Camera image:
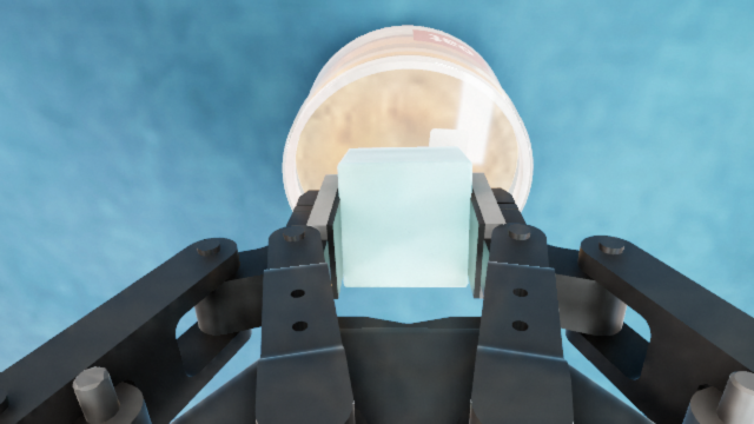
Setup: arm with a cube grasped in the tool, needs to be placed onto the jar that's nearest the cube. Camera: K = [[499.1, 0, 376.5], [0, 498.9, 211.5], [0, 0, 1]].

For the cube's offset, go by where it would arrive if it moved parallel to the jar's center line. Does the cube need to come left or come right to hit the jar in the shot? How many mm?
Right, 1 mm

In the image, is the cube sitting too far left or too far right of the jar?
Left

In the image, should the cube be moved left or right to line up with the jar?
Right

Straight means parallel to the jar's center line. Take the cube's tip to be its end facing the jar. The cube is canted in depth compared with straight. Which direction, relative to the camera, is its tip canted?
Away from the camera

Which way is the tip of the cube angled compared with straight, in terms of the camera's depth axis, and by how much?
Away from the camera, 18°

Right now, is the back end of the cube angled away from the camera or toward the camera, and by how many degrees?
Toward the camera, 18 degrees
